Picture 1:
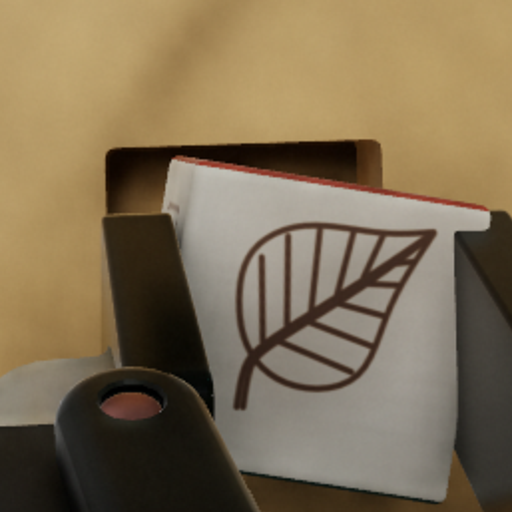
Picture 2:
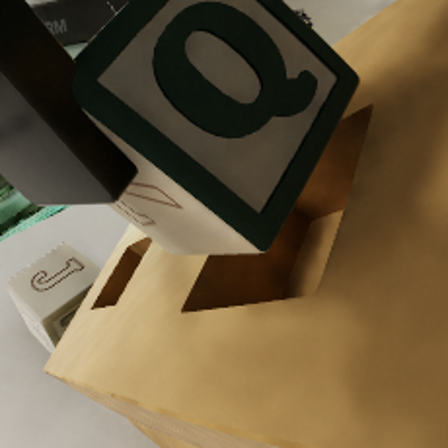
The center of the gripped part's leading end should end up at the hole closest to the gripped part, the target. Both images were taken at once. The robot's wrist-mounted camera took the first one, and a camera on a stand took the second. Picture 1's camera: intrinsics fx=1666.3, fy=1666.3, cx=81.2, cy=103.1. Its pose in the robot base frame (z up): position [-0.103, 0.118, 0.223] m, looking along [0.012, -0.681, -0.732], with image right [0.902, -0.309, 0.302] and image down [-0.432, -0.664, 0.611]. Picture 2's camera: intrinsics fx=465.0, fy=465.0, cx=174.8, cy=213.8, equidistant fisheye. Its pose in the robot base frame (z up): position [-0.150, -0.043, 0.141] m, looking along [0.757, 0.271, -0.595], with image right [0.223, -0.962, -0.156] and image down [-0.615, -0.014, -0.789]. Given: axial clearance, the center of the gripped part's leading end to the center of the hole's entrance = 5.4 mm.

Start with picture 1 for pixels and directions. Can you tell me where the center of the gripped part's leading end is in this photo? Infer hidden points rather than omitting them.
[276, 302]

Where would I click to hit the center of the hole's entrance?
[247, 282]

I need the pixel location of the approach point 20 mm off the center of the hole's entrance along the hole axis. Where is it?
[266, 298]

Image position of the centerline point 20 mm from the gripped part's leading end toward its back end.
[304, 322]

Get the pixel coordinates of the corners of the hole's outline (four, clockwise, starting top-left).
[103, 148], [381, 138], [391, 416], [112, 425]

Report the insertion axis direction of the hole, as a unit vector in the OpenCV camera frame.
[0.00, 0.02, 1.00]

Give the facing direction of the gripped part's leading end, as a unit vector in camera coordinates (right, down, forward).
[-0.03, 0.01, 1.00]

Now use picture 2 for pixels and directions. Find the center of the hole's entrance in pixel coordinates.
[274, 214]

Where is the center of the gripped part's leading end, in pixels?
[262, 175]

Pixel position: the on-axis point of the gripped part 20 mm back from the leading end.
[160, 89]

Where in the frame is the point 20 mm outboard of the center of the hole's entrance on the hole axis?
[173, 133]

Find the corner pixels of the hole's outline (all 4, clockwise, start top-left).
[250, 169], [375, 101], [314, 294], [178, 314]

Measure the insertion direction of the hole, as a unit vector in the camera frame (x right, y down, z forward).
[0.78, 0.58, 0.24]

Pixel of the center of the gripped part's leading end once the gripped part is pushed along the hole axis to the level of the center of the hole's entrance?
[287, 196]

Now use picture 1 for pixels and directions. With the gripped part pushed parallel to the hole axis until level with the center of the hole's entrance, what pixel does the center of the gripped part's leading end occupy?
[271, 297]

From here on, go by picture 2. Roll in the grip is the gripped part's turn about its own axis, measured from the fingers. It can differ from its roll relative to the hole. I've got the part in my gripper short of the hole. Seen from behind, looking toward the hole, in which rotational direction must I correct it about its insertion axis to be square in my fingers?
Counter-clockwise

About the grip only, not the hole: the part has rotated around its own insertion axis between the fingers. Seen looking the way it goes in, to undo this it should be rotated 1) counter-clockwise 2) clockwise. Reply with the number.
1

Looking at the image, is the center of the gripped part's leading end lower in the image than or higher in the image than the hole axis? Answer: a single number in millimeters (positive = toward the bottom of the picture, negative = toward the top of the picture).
-3.4

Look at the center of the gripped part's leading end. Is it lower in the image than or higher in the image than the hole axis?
higher

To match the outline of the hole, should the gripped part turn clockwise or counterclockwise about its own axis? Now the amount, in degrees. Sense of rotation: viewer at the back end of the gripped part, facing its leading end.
11° counterclockwise

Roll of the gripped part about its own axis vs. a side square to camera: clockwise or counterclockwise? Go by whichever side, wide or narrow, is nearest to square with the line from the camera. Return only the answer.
counterclockwise
